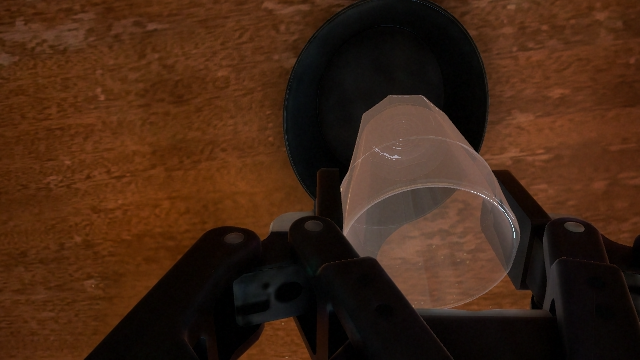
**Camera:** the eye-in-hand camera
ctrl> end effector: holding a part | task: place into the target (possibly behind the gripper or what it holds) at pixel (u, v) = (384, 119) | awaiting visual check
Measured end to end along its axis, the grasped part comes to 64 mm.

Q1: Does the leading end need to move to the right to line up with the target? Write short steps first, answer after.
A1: Leading end at (401, 132), target at (384, 119)
Gap along the axis ≈ 12.0 mm
Pushed straight in, it lands at (399, 125)
Its miss has a component of 15.4 px to the right
Scale that way ≈ 2.53 px/mm
Offset = 15.4 / 2.53 = 6.1 mm
=> No

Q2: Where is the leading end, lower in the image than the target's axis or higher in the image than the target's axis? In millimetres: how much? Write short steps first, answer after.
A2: Leading end at (401, 132), target at (384, 119)
Gap along the axis ≈ 12.0 mm
Pushed straight in, it lands at (399, 125)
Its miss has a component of 6.5 px toward the bottom of the picture
Scale that way ≈ 2.48 px/mm
Offset = 6.5 / 2.48 = 2.6 mm
=> Lower, 2.6 mm

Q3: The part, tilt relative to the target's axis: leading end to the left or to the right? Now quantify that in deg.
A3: Left, 4°

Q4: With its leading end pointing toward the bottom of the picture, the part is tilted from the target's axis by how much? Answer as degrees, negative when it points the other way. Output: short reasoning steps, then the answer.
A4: Leading end at (401, 132)
50 mm back along its center line: (420, 221)
If it were straight, that would be at (411, 169)
The difference has a component of 54.6 px toward the bottom of the picture
At about 3.25 px/mm, that's 54.6 / 3.25 = 16.8 mm
Its rear end leans asin(16.8 / 50) = 20° that way, so its leading end points toward the top of the picture
=> -20

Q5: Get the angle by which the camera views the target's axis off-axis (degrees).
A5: 11°

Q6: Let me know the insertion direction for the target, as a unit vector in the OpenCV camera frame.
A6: [0.09, -0.30, 0.95]

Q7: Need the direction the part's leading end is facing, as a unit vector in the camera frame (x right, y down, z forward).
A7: [0.02, -0.60, 0.80]

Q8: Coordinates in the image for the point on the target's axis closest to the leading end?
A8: (385, 125)
